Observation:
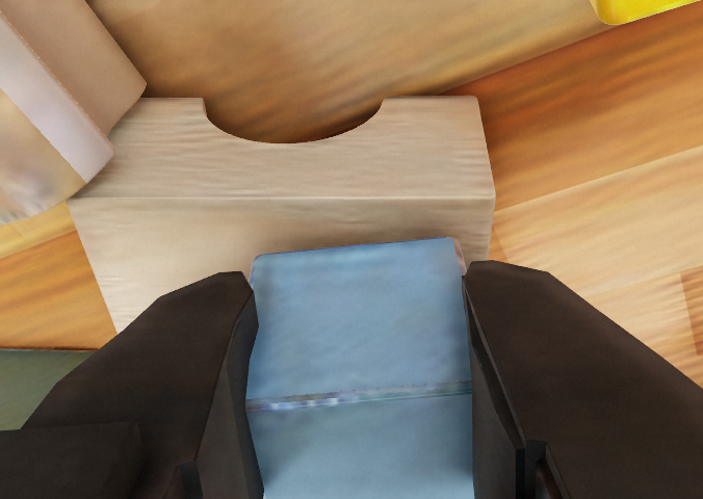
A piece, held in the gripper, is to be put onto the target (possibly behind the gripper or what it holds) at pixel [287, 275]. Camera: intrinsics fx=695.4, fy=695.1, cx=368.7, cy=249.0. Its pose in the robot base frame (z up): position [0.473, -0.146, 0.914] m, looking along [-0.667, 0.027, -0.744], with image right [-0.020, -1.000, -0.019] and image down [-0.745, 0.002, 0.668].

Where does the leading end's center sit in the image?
(364, 320)

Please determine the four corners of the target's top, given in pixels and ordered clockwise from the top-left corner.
(59, 198), (498, 196), (479, 340), (116, 339)

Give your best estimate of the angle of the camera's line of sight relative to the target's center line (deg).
45 deg

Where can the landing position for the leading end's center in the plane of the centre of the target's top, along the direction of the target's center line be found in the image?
(365, 302)

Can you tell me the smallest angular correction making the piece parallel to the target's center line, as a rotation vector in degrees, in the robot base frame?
[-3, -7, 0]

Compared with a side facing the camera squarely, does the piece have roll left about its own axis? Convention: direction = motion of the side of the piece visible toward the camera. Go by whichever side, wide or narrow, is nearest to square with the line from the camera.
yes

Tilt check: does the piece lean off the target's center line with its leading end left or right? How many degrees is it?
left, 2 deg

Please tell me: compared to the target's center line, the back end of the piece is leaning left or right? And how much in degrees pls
right, 2 deg

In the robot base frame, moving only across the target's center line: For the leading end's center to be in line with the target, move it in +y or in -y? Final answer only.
+y

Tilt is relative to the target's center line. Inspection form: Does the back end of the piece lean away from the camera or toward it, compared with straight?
The back end leans 7° toward the camera.

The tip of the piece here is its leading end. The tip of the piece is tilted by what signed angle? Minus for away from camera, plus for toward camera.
-7°

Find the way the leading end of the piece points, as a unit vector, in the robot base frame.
[-0.12, 0.05, -0.99]

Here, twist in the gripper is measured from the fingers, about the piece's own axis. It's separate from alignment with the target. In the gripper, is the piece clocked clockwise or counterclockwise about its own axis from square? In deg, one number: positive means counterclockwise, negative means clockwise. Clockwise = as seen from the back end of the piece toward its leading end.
1

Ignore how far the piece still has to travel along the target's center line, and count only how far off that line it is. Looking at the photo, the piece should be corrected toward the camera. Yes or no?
Yes

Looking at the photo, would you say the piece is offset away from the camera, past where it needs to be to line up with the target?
Yes

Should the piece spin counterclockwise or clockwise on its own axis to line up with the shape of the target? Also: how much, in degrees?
clockwise, 4 deg
